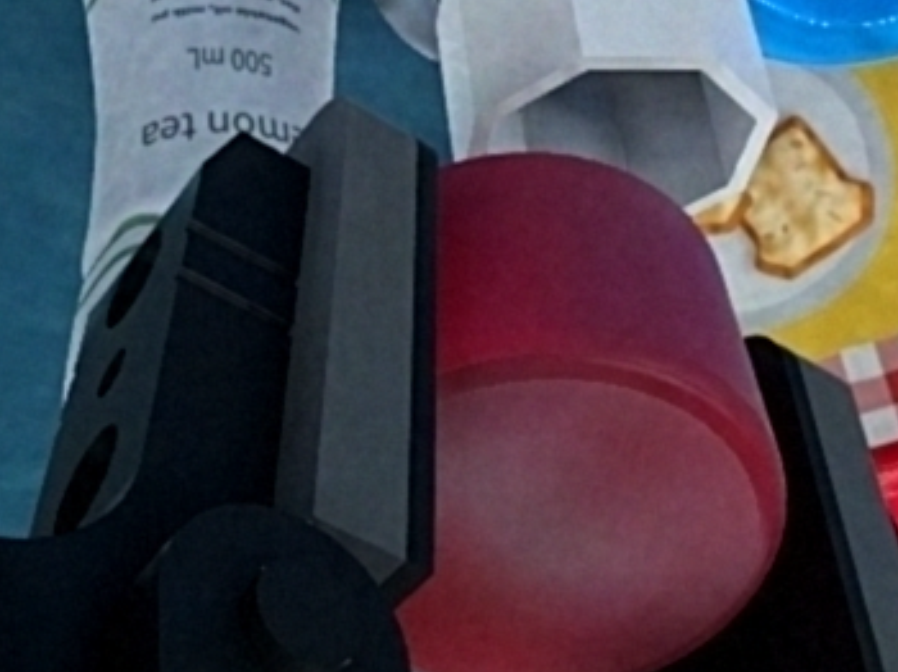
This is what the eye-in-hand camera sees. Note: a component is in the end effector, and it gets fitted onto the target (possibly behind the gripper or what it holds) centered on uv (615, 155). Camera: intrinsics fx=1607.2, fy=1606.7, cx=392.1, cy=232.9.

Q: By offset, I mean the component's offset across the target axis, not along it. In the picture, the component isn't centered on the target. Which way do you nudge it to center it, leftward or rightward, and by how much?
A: Rightward, 9 mm
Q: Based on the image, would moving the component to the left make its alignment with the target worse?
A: Yes
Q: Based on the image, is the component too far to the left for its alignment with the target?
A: Yes
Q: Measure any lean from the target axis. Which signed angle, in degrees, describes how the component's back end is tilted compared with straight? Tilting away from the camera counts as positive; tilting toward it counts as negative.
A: -21.8°
